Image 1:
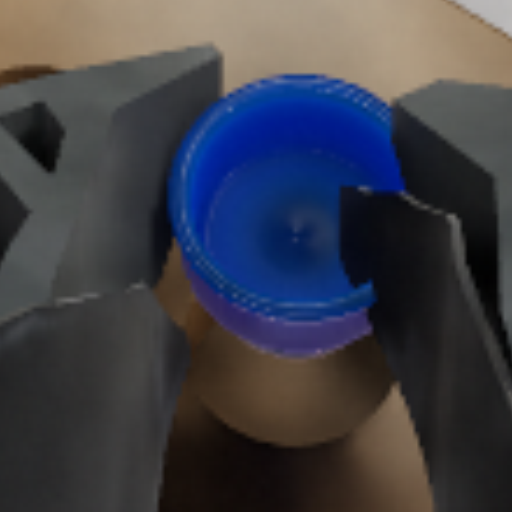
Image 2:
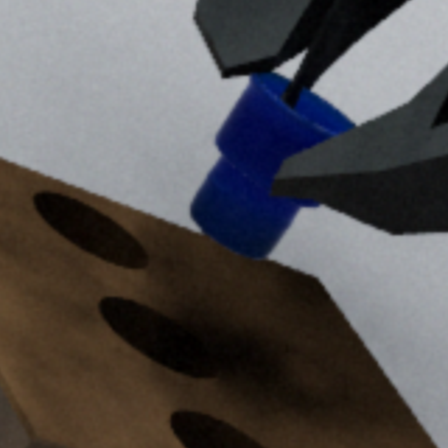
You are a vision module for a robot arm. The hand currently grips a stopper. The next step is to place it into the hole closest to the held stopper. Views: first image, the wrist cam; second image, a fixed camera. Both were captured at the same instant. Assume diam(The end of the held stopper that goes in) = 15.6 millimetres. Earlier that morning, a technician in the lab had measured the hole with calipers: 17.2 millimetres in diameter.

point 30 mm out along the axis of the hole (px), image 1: (301, 191)
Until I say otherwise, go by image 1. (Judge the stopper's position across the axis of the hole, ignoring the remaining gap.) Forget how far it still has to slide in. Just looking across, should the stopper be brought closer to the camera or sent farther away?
farther away
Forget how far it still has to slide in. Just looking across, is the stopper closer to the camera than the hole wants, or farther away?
closer
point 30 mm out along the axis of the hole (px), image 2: (281, 138)
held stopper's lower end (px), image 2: (224, 237)
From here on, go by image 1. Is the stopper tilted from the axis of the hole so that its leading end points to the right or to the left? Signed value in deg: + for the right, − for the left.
0
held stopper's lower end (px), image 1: (295, 286)
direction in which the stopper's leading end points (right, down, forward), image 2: [-0.52, 0.82, 0.23]
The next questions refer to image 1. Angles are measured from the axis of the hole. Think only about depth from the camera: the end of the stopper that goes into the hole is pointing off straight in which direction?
Away from the camera
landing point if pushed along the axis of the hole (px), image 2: (163, 337)
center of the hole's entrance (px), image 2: (159, 337)
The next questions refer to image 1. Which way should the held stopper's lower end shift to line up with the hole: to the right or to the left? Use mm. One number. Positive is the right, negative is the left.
0.0
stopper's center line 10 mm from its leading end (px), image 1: (298, 242)
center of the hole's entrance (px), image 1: (293, 342)
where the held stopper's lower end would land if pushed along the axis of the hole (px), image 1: (292, 354)
